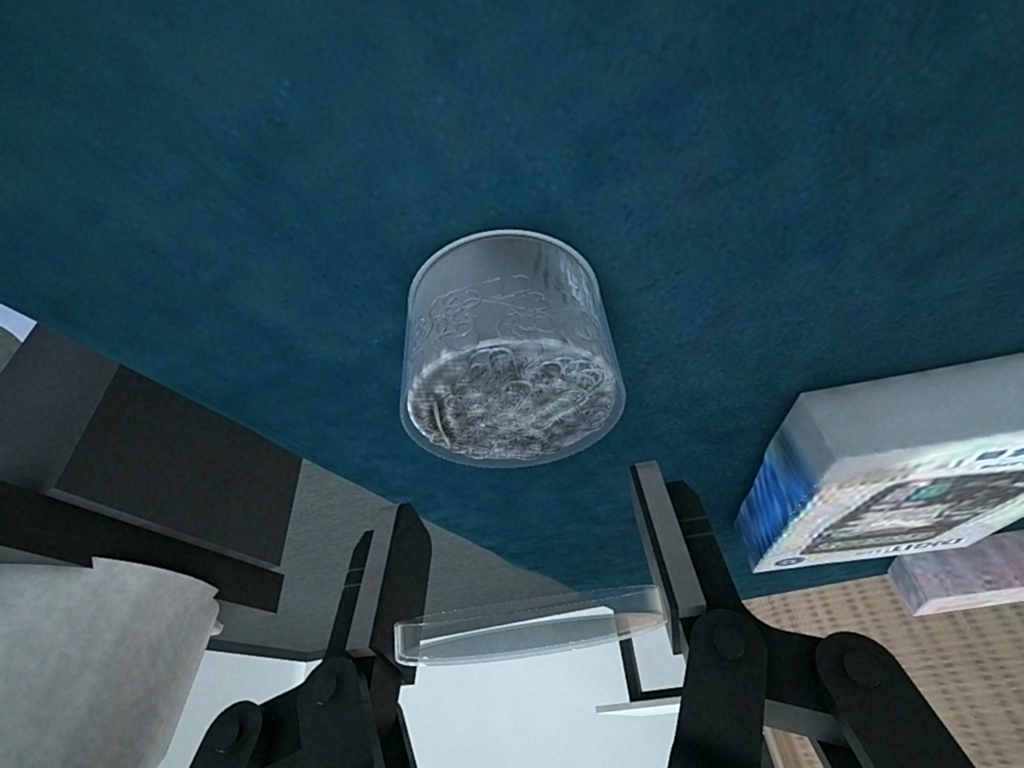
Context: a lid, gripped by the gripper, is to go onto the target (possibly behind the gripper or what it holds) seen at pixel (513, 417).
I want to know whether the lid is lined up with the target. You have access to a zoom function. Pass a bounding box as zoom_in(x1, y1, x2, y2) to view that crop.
zoom_in(260, 180, 840, 760)
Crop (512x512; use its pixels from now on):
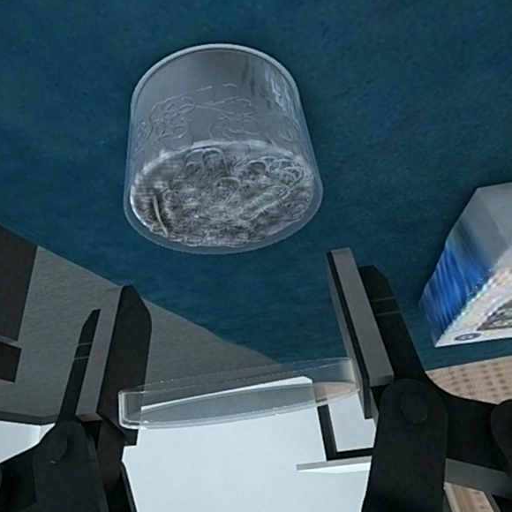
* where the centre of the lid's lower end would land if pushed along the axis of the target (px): [224, 232]
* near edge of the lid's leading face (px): [239, 379]
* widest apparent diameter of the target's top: 200 px
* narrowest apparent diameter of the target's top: 112 px
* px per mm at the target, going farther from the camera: 1.9
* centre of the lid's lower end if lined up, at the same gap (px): [237, 359]
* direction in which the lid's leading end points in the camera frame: [-0.13, -0.92, 0.37]
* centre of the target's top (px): [224, 209]
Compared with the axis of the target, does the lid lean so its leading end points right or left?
left
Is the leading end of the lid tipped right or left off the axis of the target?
left
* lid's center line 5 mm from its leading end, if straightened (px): [238, 394]
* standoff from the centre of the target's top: 42 mm
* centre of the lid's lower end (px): [236, 373]
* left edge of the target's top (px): [124, 217]
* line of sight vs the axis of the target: 56.9°
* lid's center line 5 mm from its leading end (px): [239, 395]
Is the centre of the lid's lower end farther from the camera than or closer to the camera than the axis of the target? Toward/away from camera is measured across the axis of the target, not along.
farther
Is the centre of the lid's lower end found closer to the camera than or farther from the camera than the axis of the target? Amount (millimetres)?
13 mm farther
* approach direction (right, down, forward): [-0.07, -0.80, 0.60]
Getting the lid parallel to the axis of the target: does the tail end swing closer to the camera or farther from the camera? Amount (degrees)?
15.1° closer
